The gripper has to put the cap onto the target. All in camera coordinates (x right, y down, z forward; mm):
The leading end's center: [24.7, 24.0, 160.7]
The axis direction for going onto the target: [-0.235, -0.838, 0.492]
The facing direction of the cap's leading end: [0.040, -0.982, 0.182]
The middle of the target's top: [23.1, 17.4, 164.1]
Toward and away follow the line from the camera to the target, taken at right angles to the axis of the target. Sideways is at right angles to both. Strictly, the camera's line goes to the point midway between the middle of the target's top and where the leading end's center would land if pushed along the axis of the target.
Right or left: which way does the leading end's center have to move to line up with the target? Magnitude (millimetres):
0.4 mm right
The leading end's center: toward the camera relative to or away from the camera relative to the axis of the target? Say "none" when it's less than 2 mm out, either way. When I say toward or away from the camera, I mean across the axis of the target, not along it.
none
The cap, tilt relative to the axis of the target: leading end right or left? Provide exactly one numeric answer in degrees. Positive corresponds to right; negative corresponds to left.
20
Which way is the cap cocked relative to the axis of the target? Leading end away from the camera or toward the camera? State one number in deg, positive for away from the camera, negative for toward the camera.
-16
